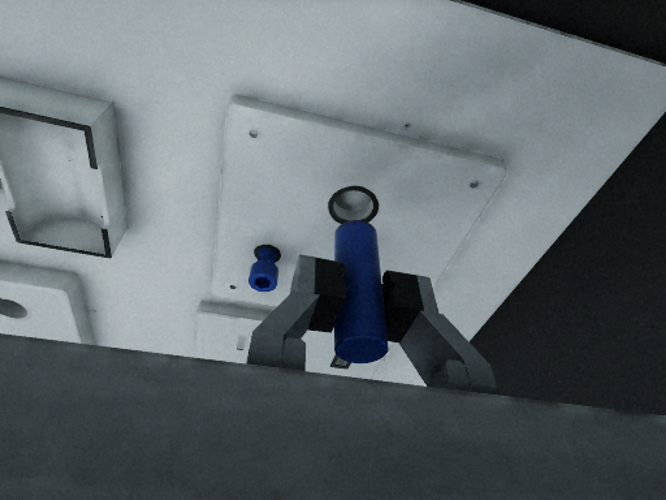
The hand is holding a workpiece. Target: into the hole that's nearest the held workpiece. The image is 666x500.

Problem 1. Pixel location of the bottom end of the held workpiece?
(355, 234)

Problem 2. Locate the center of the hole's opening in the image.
(353, 206)

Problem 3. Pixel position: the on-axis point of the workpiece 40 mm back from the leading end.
(359, 324)

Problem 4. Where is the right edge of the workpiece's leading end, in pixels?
(376, 233)

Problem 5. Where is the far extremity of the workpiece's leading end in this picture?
(356, 249)

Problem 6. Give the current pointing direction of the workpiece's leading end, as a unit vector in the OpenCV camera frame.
[0.00, -0.73, 0.68]

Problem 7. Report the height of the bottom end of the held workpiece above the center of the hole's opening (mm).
23.4 mm

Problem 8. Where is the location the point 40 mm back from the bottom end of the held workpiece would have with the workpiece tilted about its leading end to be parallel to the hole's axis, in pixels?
(359, 320)

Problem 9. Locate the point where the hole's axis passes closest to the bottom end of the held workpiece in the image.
(354, 244)

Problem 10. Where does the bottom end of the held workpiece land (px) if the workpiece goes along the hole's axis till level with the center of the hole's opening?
(353, 197)

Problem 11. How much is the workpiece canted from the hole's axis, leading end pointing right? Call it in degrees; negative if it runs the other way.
0

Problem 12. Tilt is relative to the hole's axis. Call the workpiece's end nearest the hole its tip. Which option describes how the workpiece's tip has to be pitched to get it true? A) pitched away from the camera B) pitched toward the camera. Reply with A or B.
A

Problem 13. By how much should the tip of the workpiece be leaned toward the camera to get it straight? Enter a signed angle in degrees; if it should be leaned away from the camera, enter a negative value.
-3°

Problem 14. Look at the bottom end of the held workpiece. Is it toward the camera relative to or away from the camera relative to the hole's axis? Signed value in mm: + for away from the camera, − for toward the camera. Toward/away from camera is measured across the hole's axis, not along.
-5.0

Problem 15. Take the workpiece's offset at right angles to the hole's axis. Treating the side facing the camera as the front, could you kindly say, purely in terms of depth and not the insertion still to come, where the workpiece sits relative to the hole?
In front of it

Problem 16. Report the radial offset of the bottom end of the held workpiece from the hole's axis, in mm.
5.0 mm
